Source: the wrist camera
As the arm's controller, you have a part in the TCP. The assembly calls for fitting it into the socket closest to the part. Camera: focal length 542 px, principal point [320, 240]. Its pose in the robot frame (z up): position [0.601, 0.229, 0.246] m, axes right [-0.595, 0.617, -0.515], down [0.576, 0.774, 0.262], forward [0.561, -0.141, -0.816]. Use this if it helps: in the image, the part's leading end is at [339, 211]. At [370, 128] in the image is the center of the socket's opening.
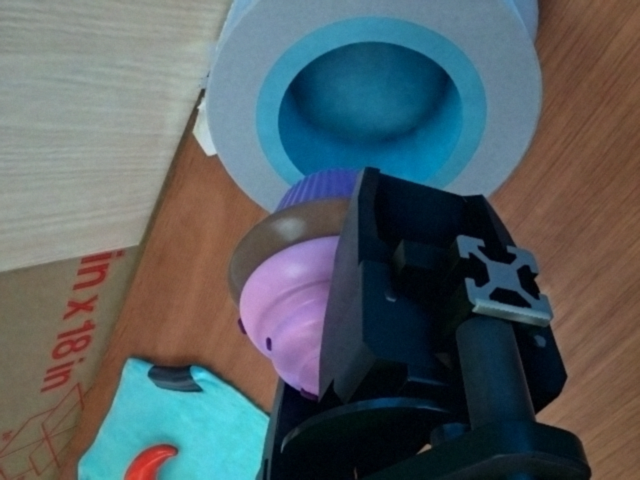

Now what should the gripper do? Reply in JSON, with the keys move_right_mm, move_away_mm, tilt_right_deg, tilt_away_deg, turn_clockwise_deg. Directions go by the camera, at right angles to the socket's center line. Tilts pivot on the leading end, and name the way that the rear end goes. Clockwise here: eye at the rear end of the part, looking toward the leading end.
{"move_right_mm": 8.2, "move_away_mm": -3.1, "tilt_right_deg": -3, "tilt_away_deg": 0, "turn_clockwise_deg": 0}
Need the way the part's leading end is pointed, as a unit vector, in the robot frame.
[-0.03, -0.67, -0.74]
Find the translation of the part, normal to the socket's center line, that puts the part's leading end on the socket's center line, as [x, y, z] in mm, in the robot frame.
[-7.6, 3.7, -2.4]
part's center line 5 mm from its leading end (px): [340, 226]
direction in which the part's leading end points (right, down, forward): [-0.02, -0.73, 0.68]
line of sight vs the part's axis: 44 deg
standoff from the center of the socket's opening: 31.3 mm
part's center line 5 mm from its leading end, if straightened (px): [339, 225]
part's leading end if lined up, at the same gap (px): [372, 202]
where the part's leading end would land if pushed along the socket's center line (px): [341, 138]
